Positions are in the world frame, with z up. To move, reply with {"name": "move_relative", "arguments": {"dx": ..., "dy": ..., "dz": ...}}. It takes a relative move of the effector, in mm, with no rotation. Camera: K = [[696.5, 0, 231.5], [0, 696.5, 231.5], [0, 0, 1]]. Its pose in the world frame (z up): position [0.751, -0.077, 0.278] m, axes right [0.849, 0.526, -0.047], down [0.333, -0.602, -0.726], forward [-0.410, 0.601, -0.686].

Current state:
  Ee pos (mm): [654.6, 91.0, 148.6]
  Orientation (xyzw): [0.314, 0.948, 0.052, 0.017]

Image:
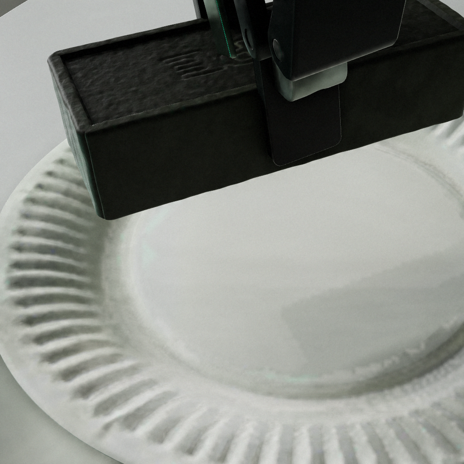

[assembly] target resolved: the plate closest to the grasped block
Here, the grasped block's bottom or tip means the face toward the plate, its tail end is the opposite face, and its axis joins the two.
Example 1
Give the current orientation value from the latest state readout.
[0.314, 0.948, 0.052, 0.017]
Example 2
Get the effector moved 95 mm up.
{"name": "move_relative", "arguments": {"dx": 0.0, "dy": 0.0, "dz": 95.0}}
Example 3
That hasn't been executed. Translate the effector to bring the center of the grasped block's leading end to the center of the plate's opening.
{"name": "move_relative", "arguments": {"dx": 7.3, "dy": 8.0, "dz": -41.1}}
